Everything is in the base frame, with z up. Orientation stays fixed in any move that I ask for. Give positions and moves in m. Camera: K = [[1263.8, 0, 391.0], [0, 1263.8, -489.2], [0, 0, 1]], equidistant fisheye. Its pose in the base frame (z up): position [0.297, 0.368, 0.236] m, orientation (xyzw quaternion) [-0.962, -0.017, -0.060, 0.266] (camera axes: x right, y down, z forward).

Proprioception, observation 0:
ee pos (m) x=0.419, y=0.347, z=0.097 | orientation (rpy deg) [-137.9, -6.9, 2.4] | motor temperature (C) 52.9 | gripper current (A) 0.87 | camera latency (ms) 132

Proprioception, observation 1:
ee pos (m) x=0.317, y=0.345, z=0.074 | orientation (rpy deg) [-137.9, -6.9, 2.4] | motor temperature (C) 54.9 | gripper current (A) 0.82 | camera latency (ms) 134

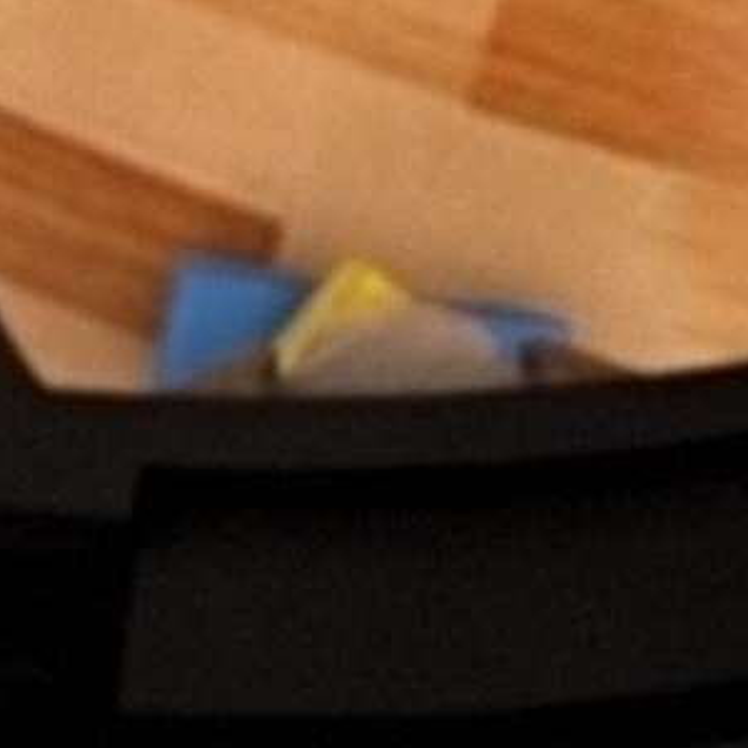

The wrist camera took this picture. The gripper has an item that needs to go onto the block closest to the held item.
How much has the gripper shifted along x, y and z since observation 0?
x=-0.102, y=-0.002, z=-0.023
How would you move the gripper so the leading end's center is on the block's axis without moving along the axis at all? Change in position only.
x=0.000, y=-0.003, z=0.000
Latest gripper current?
0.82 A
